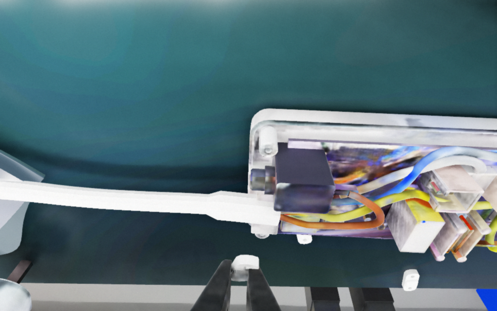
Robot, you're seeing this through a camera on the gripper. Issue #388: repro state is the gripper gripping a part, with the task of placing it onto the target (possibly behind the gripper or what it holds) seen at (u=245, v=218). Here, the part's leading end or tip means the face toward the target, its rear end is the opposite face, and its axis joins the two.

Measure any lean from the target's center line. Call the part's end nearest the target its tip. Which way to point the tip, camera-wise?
Away from the camera.

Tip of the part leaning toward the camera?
Yes

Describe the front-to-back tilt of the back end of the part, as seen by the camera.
Leaning away from the camera

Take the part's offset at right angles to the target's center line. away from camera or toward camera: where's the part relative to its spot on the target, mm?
away from camera, 3.8 mm
